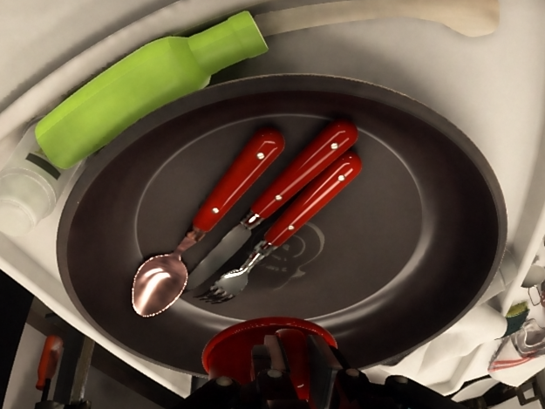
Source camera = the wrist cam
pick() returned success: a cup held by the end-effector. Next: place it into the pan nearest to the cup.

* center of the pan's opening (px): (288, 304)
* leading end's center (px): (270, 355)
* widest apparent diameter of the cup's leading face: 132 px
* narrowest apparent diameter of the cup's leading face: 69 px
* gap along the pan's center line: 0.031 m
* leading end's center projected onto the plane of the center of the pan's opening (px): (268, 316)
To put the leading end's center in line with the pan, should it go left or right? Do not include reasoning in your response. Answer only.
right
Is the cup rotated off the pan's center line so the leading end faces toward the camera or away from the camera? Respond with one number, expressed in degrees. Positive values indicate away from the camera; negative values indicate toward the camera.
6.5
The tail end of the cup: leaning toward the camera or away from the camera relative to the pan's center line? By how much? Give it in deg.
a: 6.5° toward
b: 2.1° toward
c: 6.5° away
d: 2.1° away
a
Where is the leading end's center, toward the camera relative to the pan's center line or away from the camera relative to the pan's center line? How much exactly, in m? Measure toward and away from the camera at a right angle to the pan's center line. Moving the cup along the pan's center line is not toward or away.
0.014 m away
